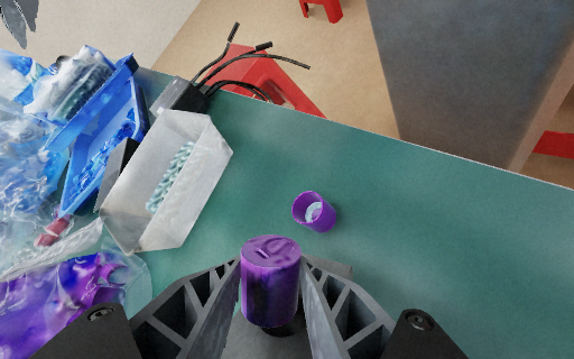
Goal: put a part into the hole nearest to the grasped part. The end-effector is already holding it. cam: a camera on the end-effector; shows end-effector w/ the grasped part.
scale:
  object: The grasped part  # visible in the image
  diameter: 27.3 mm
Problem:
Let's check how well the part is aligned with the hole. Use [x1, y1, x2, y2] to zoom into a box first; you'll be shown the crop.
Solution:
[190, 179, 370, 359]
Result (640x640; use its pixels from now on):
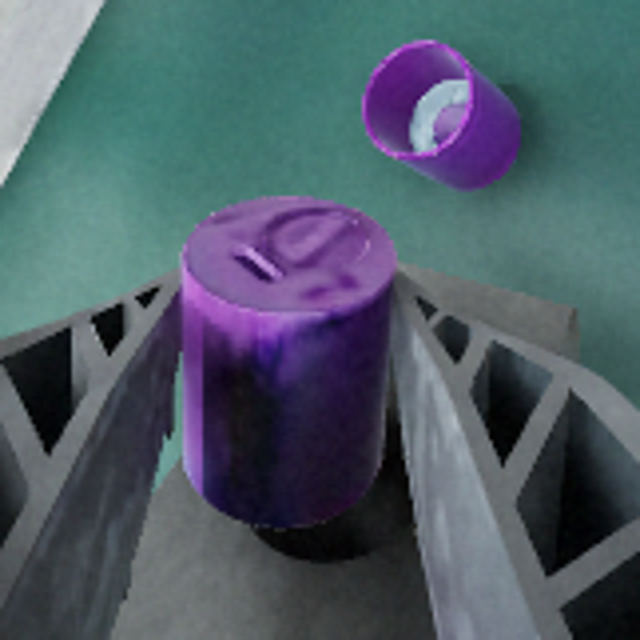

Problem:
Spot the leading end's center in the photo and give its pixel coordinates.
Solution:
(283,442)

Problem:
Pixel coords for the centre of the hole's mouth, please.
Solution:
(335,453)

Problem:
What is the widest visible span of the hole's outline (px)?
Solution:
214 px

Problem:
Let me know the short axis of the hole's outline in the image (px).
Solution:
188 px

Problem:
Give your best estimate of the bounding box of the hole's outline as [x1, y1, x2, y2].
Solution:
[232, 366, 439, 562]

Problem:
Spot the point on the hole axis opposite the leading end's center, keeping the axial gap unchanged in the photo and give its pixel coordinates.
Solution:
(331,434)

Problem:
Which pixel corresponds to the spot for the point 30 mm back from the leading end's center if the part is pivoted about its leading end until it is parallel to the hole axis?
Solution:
(242,275)

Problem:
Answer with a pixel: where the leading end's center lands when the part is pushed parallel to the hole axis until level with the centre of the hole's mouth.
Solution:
(288,461)

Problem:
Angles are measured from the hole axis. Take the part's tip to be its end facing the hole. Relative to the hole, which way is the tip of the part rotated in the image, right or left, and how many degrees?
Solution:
Left, 13 degrees

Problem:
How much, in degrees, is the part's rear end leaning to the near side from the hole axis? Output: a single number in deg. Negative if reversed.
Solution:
-7

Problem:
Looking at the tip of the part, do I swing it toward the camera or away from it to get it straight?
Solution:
Away

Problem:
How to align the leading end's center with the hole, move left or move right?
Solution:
right

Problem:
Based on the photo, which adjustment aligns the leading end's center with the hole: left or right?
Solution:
right
